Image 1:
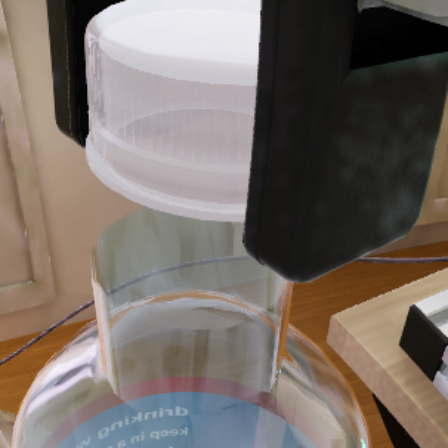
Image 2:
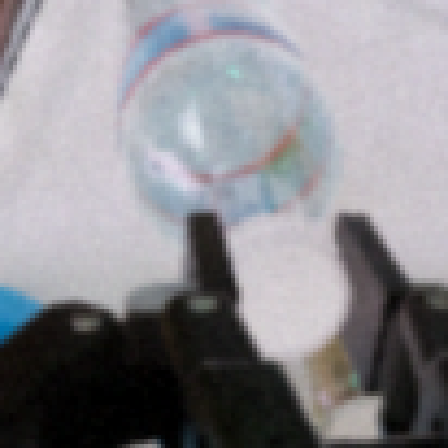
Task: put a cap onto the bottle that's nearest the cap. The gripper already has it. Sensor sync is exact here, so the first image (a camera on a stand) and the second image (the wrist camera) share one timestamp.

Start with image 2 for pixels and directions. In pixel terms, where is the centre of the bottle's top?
(259, 250)
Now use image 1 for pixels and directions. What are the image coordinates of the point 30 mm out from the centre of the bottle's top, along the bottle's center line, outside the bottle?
(179, 20)
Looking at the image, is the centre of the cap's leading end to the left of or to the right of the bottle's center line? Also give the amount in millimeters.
3 mm right
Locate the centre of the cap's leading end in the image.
(216, 153)
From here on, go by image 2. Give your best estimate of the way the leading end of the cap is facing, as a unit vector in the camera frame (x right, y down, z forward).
[0.06, -0.31, 0.95]
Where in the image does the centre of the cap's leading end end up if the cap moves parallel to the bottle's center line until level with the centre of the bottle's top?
(264, 238)
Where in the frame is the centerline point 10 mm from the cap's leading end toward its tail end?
(282, 295)
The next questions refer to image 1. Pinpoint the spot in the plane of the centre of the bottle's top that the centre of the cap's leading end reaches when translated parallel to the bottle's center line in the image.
(216, 248)
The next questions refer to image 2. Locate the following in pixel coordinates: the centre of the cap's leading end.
(274, 271)
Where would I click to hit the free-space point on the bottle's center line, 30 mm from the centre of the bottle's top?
(282, 333)
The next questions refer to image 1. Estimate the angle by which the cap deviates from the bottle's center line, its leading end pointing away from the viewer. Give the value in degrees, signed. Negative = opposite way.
-5
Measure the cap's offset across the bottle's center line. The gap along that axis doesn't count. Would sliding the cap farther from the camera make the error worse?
Yes
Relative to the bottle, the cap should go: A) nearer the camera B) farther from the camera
A
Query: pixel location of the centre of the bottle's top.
(191, 257)
